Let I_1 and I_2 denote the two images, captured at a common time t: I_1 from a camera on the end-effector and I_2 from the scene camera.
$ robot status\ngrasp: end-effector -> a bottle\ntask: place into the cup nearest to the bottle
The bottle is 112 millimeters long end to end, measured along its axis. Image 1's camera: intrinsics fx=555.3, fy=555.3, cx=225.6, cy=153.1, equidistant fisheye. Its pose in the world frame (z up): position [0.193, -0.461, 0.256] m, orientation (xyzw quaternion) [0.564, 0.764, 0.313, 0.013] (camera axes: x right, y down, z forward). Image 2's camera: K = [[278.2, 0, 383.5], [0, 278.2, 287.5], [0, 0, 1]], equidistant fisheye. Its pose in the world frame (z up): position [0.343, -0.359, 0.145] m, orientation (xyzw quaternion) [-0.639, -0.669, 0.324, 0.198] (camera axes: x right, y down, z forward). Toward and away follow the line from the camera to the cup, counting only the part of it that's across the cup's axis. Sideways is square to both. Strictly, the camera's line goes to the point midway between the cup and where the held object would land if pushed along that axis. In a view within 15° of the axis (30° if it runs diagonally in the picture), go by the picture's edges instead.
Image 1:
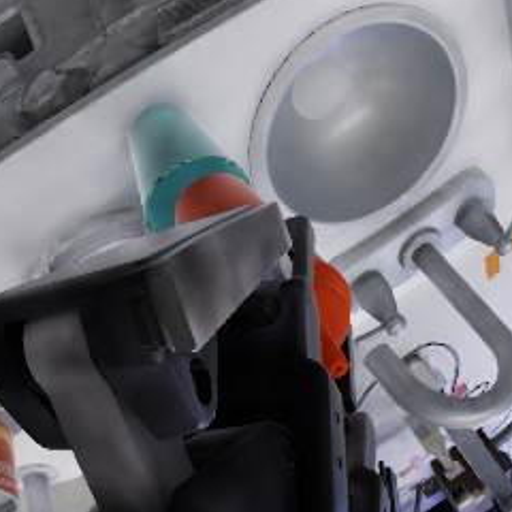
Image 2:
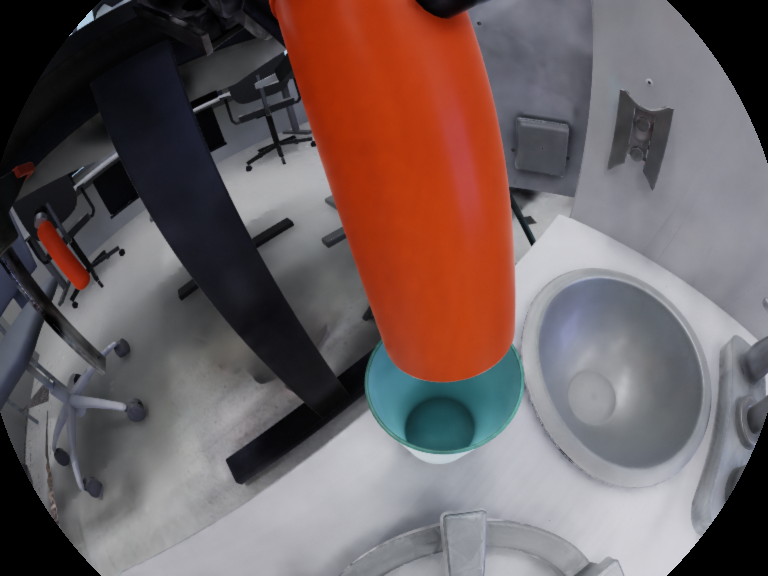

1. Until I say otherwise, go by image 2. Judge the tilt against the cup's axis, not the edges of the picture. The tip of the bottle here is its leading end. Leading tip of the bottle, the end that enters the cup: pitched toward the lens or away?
Toward the lens
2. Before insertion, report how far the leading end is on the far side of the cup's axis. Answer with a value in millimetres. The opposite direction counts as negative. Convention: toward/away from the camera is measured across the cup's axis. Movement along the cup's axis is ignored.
6
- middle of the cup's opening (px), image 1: (199, 204)
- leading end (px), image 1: (215, 212)
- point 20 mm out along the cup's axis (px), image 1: (213, 231)
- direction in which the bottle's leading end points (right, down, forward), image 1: [-0.28, -0.25, 0.93]
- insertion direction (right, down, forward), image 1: [-0.33, -0.49, 0.80]
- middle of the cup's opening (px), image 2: (445, 373)
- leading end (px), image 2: (449, 332)
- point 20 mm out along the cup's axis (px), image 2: (447, 336)
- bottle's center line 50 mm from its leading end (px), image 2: (407, 133)
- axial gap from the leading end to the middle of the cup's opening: 14 mm
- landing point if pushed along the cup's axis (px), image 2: (447, 357)
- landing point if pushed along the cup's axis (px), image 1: (205, 194)
